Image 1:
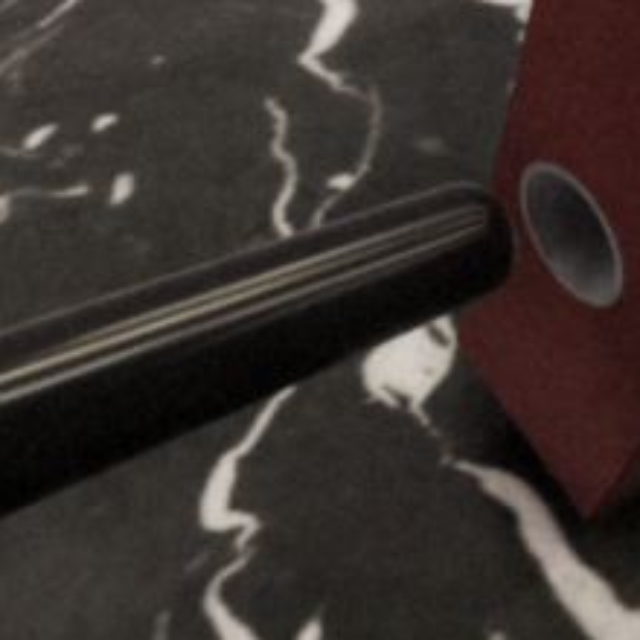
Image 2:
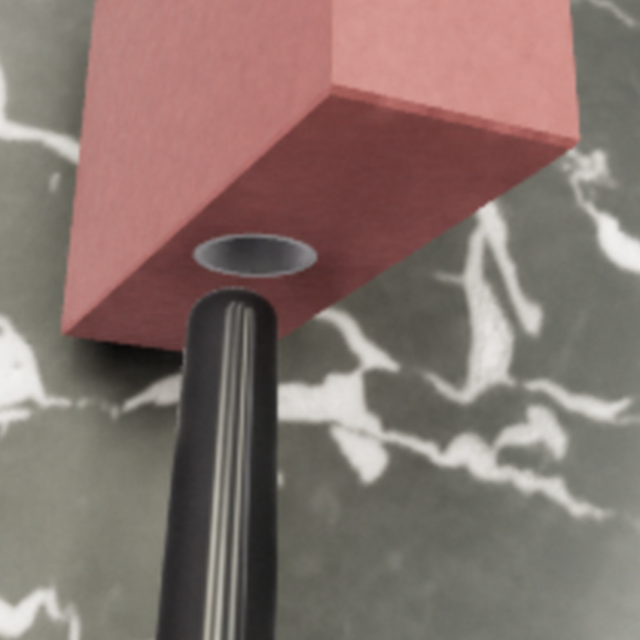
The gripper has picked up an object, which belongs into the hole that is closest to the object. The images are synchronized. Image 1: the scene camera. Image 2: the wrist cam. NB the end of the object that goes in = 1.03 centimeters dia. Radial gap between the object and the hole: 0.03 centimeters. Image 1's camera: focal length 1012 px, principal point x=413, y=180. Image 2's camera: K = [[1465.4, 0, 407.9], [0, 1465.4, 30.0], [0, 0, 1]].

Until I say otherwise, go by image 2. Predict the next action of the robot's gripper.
Tilt the object's rear end 7 deg further from the camera, pivoting on its leading end. Move the object 2 mm to the right and 2 mm further from the camera. Then push it straight in.
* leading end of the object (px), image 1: x=503, y=225
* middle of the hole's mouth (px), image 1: x=568, y=234
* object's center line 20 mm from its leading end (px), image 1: x=267, y=319
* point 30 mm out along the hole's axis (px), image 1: x=224, y=422
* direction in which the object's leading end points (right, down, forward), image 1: [0.85, -0.30, 0.43]
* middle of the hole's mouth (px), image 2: x=255, y=256
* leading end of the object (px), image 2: x=234, y=292
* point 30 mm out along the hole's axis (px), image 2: x=243, y=562
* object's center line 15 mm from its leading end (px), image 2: x=227, y=438
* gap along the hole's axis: 5 mm
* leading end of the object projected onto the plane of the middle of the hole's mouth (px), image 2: x=236, y=247
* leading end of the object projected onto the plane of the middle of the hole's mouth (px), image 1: x=551, y=200
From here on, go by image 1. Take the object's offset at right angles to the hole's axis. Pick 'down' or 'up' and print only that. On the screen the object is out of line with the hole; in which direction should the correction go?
down
